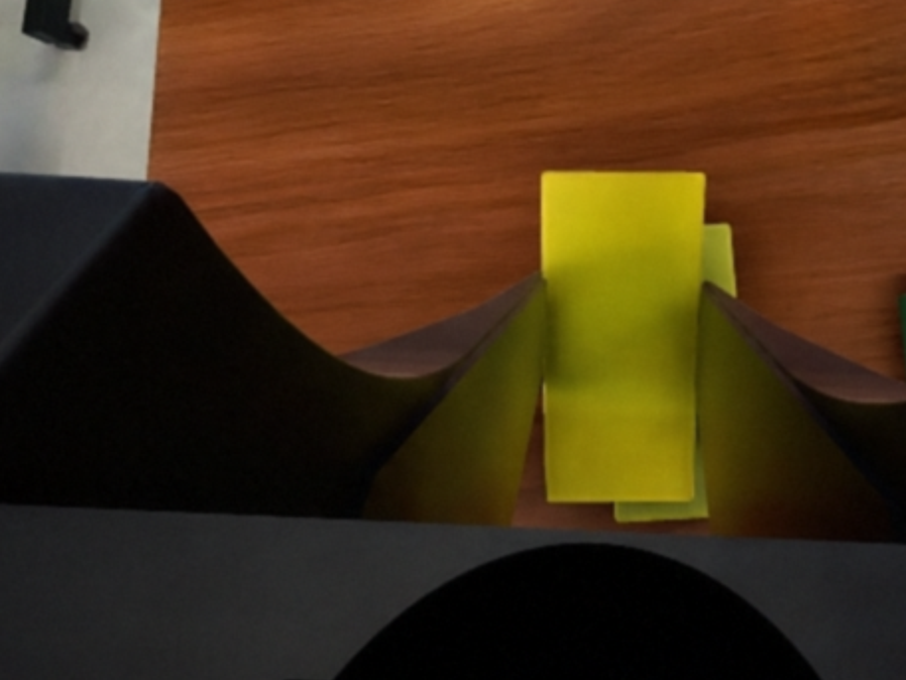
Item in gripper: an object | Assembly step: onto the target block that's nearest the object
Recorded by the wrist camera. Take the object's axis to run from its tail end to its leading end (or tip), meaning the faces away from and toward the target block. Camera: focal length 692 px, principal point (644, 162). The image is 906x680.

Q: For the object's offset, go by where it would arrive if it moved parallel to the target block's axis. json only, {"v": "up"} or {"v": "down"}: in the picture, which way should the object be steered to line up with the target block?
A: {"v": "down"}
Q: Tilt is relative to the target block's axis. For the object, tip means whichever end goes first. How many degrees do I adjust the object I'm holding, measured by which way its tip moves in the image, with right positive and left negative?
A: 4.3°
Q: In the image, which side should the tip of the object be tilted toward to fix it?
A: Right
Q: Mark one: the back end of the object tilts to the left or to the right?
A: right
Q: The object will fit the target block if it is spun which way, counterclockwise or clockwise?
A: counterclockwise
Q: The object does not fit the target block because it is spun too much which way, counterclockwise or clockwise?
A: clockwise
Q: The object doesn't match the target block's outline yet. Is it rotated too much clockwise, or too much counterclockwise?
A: It's rotated too much clockwise.
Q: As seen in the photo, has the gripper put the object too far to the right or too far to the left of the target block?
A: It has put it too far to the left.
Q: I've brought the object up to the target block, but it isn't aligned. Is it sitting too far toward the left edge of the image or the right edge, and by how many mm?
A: The left edge, 10.9 mm
